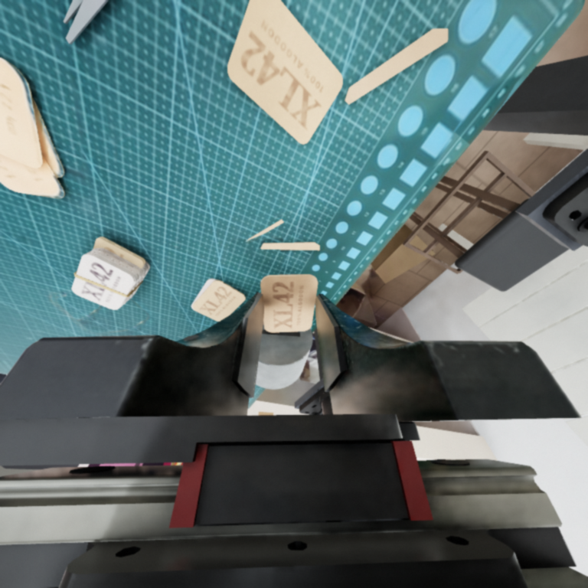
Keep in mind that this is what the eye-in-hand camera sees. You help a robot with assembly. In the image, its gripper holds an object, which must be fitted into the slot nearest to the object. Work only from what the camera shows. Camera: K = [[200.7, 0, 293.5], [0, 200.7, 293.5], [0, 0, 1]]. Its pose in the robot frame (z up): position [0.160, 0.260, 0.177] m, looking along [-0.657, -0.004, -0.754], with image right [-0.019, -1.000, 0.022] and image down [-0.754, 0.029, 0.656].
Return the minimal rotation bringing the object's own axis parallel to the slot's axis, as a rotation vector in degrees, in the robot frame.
[0, 0, -7]
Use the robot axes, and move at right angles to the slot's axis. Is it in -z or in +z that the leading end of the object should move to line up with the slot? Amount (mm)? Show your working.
Move right ≈ -8.7 mm, along [-0.17, -0.98, 0.13]
Move away from the camera ≈ 9.3 mm, along [-0.02, -0.13, -0.99]
z: -8.7 × 0.13 + 9.3 × -0.99 = -10.3 mm
Answer: -z, 10.3 mm
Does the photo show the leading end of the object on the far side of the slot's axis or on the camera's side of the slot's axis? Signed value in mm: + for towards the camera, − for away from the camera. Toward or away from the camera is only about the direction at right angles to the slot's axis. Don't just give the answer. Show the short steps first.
Leading end at (288, 331), slot at (277, 332)
Gap along the axis ≈ 16.6 mm
Pushed straight in, it lands at (285, 342)
Its miss has a component of 8.1 px towards the camera
Scale that way ≈ 0.87 px/mm
Offset = 8.1 / 0.87 = 9.3 mm
Answer: 9.3
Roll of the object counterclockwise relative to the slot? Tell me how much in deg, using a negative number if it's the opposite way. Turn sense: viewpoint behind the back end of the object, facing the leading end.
3
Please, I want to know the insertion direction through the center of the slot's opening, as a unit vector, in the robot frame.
[-0.98, 0.17, 0.00]
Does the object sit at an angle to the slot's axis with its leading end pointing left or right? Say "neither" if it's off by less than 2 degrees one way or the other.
Right
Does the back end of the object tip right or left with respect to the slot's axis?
Left
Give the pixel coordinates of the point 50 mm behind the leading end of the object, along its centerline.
(289, 285)
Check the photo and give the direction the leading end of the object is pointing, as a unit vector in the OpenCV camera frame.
[-0.04, 0.76, 0.65]
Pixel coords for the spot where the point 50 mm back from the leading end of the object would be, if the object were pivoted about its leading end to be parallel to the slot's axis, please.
(297, 286)
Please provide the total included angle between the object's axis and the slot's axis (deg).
7 degrees
